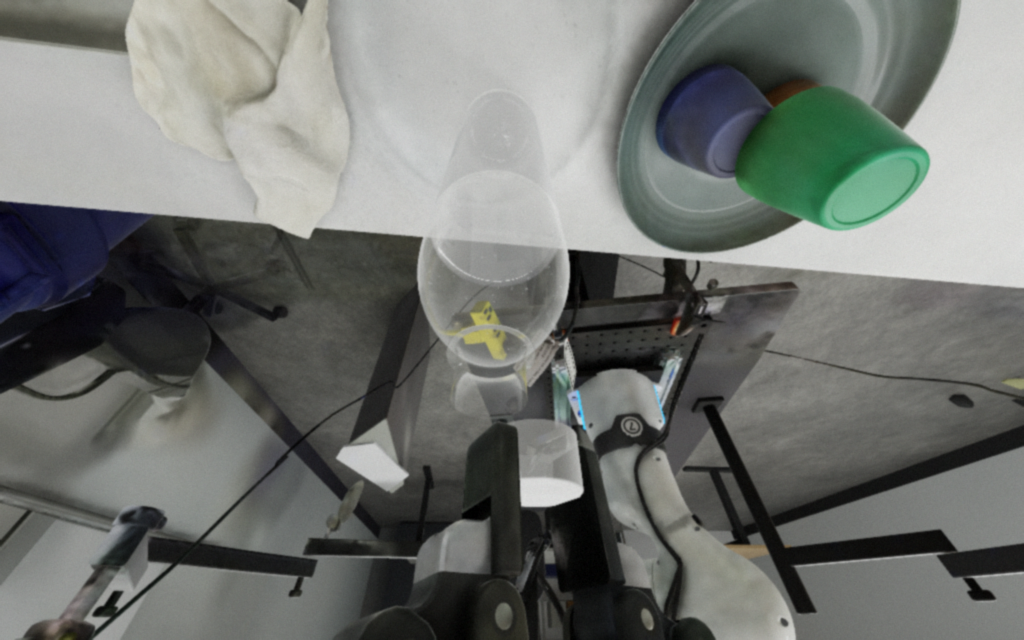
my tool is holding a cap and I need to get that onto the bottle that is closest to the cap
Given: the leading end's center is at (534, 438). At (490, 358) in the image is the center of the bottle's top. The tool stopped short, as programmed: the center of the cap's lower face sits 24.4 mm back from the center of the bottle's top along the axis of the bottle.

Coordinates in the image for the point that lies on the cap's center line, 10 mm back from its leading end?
(535, 468)
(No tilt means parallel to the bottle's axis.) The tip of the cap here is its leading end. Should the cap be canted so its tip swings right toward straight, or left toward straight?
Left
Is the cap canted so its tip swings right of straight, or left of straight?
Right
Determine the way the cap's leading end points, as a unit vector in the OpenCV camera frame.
[0.02, -0.72, 0.70]
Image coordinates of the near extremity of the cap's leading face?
(536, 418)
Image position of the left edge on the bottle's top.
(446, 359)
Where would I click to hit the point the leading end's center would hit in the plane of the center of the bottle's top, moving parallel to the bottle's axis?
(530, 379)
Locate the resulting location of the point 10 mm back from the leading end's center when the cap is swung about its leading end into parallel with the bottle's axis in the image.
(536, 468)
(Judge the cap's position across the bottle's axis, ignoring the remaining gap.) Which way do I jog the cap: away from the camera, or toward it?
toward
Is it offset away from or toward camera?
Away
